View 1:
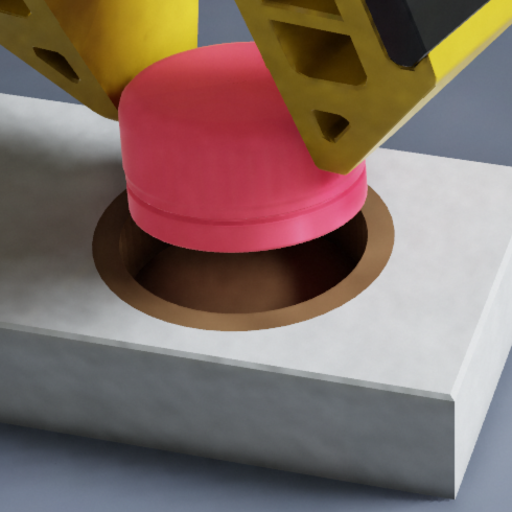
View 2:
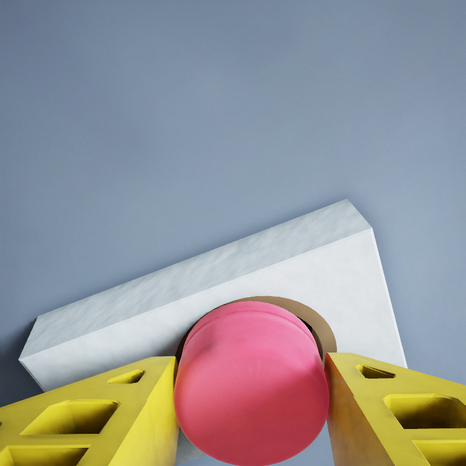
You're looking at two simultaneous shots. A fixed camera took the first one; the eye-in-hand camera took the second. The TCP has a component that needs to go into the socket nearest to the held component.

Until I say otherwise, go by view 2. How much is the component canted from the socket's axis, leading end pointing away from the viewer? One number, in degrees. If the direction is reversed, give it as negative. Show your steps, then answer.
If it were straight, the component would be seen about 43° from end-on
It's seen about 35° from end-on
Its tail end leans 43 - 35 = 8° toward the viewer, so its leading end points away from the viewer
So: 8
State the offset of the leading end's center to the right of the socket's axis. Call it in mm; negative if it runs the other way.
-1.3
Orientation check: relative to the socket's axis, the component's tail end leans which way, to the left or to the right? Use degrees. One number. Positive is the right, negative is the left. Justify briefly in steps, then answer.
Leading end at (250, 360)
10 mm back along its center line: (250, 389)
If it were straight, that would be at (256, 393)
The difference has a component of 4.9 px to the left
At about 4.77 px/mm, that's 4.9 / 4.77 = 1.0 mm
Its tail end leans asin(1.0 / 10) = 6° that way, so its leading end points to the right
So: -6
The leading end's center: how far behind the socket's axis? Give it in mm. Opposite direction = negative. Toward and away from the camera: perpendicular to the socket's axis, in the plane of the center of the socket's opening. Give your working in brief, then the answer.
View 2: leading end at (250, 360), socket at (256, 364)
View 1: leading end at (248, 199), socket at (244, 236)
Let g be the gap along the axis, d the offset away from view 2's camera, and s the offset to the right in view 2
s ≈ -1.3 mm
In view 2 it looks -1.1 mm out along the axis: 0.69 g + 0.72 d + 0.01 s = -1.1
In view 1 it looks 4.8 mm out along the axis: 0.8 g - 0.51 d - 0.31 s = 4.8
Solving: g = 2.8 mm, d = -4.2 mm
So: -4.2
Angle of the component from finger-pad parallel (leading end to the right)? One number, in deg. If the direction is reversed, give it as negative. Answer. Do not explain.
0
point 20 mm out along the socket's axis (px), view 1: (235, 108)
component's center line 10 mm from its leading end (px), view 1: (242, 130)
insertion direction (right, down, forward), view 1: [-0.01, 0.78, 0.62]
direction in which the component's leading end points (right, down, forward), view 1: [0.03, 0.88, 0.48]
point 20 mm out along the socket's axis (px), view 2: (271, 434)
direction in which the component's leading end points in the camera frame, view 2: [0.02, -0.34, 0.94]
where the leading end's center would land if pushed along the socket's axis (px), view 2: (248, 352)
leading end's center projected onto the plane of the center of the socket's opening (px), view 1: (250, 216)
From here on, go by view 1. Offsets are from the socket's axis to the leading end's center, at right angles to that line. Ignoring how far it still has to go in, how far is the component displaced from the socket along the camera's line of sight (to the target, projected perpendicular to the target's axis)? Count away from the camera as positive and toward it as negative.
+4.3 mm
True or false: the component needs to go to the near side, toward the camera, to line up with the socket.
True
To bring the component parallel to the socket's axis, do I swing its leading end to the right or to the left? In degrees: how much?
1 degree left
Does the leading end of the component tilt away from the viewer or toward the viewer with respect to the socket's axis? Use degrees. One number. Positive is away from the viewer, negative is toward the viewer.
-10
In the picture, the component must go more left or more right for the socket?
More left
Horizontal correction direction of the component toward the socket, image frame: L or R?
L
